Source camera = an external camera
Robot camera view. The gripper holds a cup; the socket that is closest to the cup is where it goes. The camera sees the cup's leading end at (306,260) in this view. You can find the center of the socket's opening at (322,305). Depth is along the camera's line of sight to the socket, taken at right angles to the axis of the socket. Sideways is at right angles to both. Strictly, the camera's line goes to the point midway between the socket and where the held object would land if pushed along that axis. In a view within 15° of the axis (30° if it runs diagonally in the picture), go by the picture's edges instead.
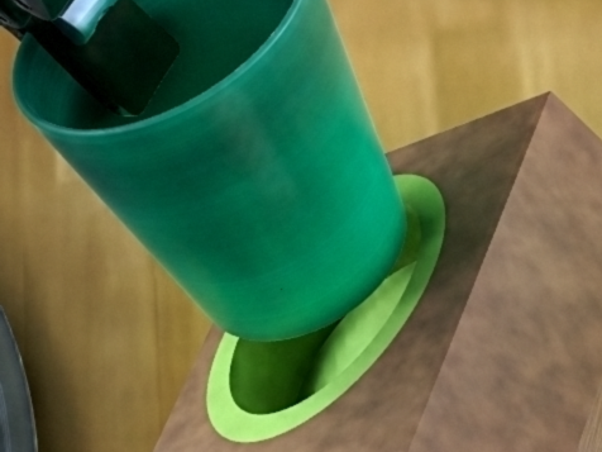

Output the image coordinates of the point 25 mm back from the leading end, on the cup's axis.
(264,191)

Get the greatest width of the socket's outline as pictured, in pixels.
263 px

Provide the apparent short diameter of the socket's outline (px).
115 px

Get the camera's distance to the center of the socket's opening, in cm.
59.3 cm

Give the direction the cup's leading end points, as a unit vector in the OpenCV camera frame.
[0.38, 0.66, 0.65]

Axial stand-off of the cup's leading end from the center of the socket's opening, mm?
10.8 mm

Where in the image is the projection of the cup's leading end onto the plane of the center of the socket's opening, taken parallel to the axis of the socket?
(335,285)

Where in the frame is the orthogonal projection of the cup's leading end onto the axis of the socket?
(292,279)

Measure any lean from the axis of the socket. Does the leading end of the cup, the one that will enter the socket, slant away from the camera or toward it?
away

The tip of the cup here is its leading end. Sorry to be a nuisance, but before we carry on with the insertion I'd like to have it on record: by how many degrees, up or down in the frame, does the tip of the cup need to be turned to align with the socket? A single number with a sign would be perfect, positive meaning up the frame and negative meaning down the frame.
+14°
